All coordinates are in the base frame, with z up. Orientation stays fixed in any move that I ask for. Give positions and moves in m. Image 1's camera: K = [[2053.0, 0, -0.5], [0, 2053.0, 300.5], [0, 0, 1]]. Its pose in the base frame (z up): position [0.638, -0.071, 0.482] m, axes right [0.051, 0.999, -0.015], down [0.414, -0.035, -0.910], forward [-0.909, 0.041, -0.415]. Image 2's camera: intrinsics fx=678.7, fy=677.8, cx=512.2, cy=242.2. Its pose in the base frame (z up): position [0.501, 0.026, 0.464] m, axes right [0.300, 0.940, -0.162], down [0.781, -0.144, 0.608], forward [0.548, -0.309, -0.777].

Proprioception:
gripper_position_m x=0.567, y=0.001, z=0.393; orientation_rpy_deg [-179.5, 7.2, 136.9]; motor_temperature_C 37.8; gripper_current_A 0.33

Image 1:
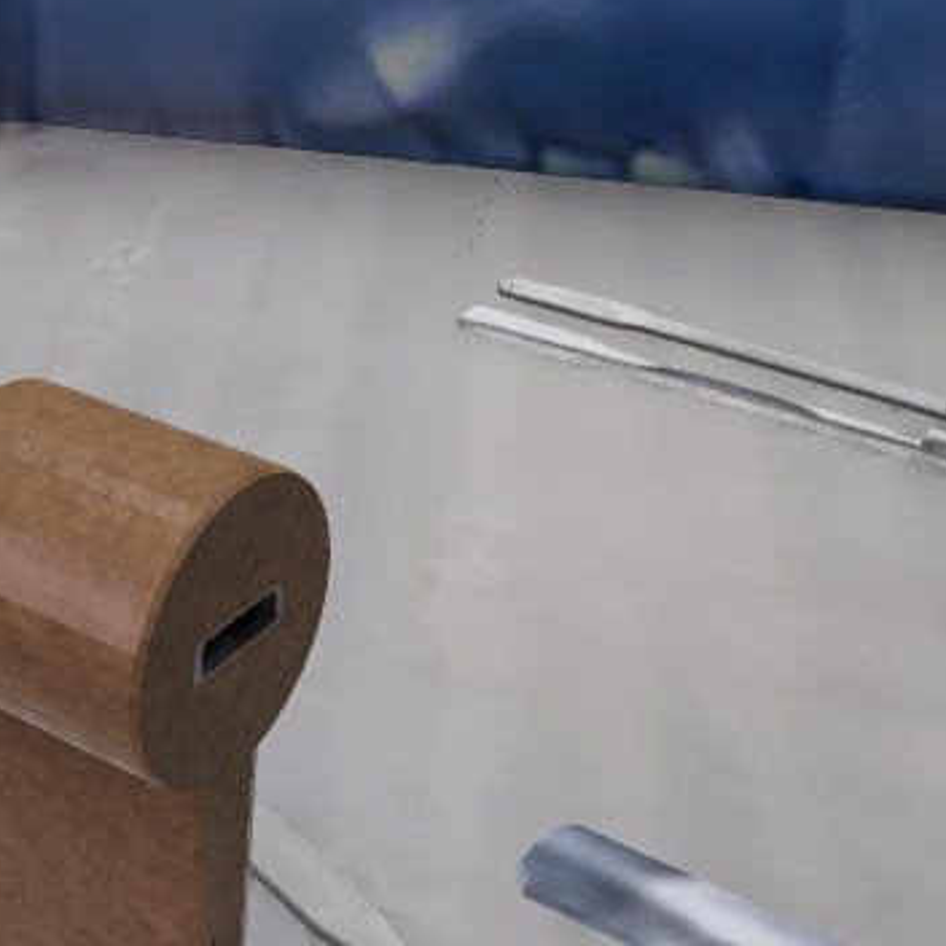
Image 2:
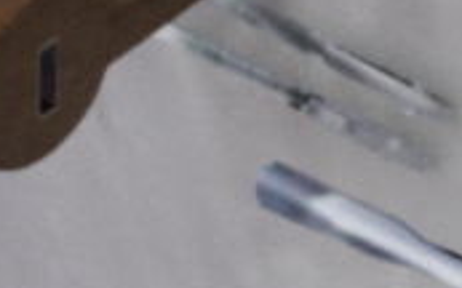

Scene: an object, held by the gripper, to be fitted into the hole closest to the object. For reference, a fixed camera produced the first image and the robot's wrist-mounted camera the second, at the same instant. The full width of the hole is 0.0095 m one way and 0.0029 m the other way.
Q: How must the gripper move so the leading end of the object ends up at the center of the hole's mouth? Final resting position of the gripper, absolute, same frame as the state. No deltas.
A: x=0.547, y=-0.015, z=0.397
